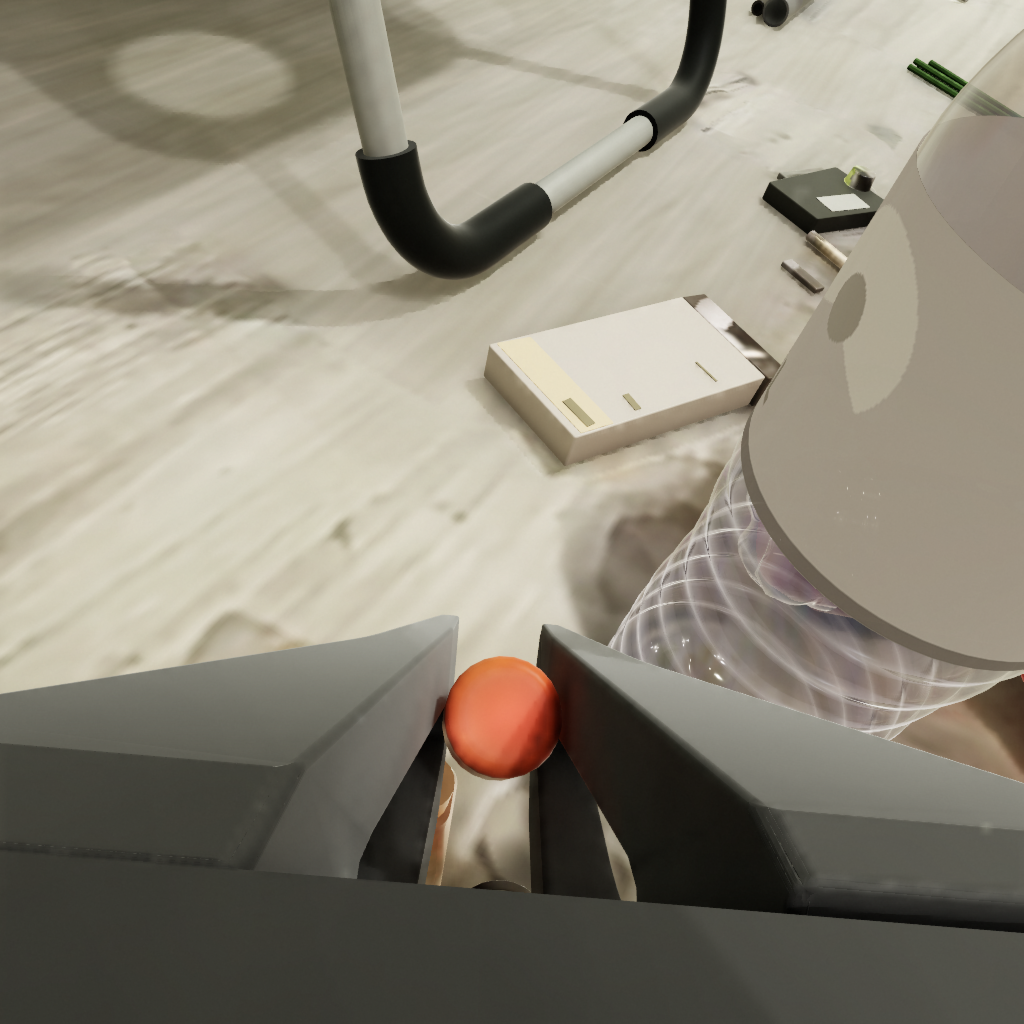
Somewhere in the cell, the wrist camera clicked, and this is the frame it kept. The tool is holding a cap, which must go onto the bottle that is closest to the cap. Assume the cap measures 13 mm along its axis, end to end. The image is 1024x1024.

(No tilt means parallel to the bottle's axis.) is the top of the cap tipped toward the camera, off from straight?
yes
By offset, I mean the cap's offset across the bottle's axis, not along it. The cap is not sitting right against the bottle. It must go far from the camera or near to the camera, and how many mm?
Far from the camera, by 6.1 mm.
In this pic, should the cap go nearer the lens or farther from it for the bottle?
Farther
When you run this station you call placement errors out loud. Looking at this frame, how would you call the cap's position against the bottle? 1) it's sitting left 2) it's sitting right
2
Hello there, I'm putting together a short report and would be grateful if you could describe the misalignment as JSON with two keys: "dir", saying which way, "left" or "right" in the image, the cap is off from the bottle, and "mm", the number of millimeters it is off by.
{"dir": "right", "mm": 6.3}
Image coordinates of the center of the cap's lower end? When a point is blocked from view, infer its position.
(496,723)
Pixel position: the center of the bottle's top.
(428,781)
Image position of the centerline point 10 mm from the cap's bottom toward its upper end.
(502,717)
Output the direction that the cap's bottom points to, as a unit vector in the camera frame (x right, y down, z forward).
[-0.08, 0.34, 0.94]
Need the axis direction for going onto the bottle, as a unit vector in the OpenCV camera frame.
[-0.17, 0.59, 0.79]
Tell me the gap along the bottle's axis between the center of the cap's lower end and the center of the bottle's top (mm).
50.3 mm
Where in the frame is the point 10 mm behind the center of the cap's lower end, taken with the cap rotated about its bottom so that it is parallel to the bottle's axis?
(511,689)
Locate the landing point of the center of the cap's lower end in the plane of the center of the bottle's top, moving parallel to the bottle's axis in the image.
(450,828)
